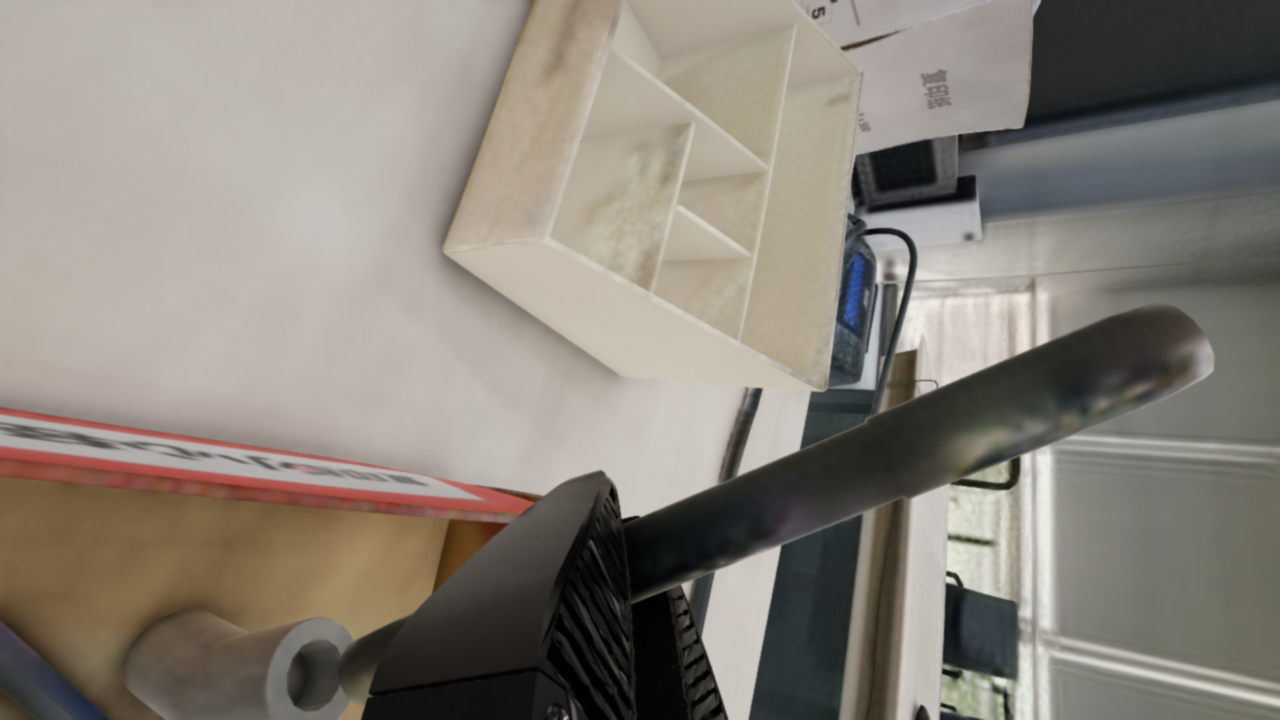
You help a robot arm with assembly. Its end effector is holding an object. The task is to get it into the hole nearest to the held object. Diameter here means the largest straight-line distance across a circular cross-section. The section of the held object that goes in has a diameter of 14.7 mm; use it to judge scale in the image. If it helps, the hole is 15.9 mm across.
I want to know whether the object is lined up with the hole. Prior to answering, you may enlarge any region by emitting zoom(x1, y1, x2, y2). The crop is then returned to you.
zoom(200, 500, 420, 720)
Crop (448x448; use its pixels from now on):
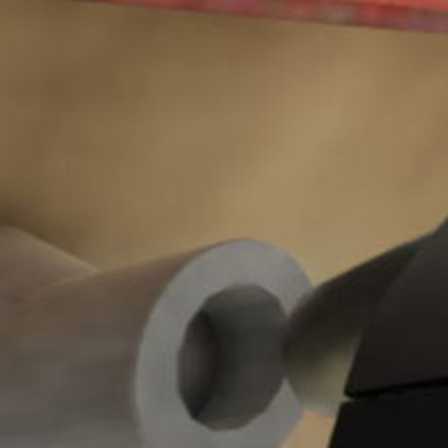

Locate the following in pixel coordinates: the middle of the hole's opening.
(236, 355)

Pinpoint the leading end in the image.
(320, 353)

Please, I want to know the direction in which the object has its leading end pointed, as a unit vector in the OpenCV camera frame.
[-0.89, 0.42, 0.18]

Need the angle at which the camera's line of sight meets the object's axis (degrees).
47

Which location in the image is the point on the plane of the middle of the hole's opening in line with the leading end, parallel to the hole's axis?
(183, 379)

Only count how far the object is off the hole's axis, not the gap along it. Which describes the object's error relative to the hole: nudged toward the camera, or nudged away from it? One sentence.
It's nudged toward the camera.

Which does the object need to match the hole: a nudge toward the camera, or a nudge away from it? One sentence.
It needs a nudge away from the camera.

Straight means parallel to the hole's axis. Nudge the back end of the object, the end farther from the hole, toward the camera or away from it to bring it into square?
Toward the camera

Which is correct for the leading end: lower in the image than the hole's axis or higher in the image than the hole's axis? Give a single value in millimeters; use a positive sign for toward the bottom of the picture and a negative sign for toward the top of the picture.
1.5
